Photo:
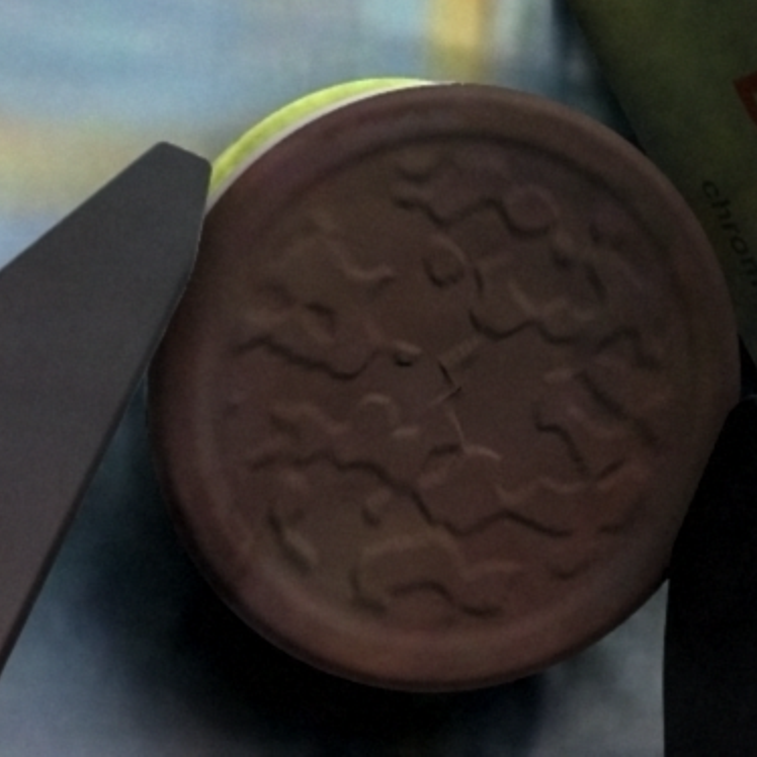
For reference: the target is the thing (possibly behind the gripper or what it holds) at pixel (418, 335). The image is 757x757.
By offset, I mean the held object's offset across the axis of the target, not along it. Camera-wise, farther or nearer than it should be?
Nearer

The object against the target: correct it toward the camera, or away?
away

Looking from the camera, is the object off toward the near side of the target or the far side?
Near side

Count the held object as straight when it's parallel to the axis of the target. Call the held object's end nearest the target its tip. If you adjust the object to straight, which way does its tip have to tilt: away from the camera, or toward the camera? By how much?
Toward the camera, 10 degrees

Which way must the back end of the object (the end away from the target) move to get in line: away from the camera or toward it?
Away from the camera

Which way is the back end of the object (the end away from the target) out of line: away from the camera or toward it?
Toward it

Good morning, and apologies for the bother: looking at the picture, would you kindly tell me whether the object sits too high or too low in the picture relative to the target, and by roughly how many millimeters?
Too low, by 3 mm

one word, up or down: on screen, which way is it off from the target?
down

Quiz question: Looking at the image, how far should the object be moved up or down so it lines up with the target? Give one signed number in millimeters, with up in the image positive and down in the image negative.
+3 mm

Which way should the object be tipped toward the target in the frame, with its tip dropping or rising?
dropping
